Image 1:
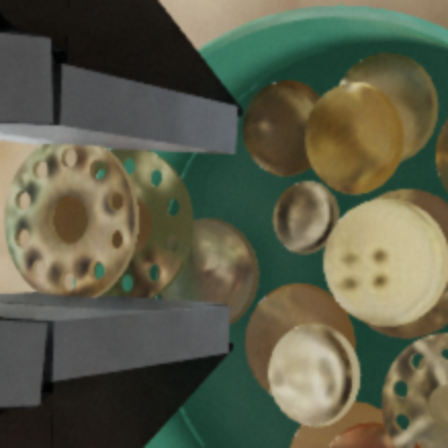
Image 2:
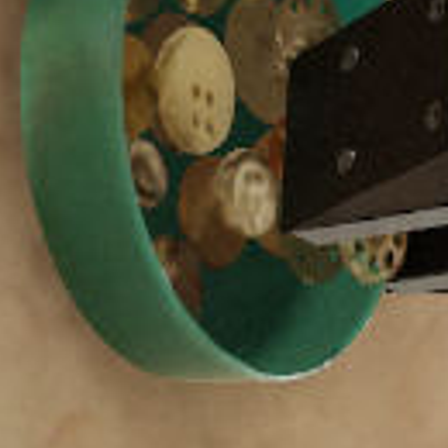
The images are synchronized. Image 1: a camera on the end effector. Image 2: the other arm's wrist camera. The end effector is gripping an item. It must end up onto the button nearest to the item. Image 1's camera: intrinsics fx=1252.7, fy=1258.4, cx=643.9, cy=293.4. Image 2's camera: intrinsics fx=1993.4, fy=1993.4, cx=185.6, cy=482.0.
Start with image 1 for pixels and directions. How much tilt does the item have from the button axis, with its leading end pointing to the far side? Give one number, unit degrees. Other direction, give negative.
-4.2
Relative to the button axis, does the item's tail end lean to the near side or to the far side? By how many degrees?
4.2° to the far side
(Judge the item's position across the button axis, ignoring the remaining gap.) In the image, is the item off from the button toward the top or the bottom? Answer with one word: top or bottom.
top
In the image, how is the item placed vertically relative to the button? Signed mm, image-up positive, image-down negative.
+7 mm
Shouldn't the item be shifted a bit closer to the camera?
No
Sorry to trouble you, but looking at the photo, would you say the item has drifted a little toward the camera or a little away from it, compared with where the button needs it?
toward
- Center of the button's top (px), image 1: (203, 274)
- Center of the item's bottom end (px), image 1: (130, 225)
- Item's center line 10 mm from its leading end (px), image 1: (76, 223)
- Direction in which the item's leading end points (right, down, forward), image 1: [0.30, -0.02, 0.96]
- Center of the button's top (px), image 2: (173, 291)
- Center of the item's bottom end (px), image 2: (314, 215)
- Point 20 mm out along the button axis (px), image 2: (278, 283)
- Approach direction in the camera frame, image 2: [-0.81, 0.01, 0.58]
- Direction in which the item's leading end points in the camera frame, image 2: [-0.80, -0.07, 0.59]
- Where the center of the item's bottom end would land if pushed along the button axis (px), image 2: (152, 231)
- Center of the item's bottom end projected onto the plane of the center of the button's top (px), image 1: (249, 230)
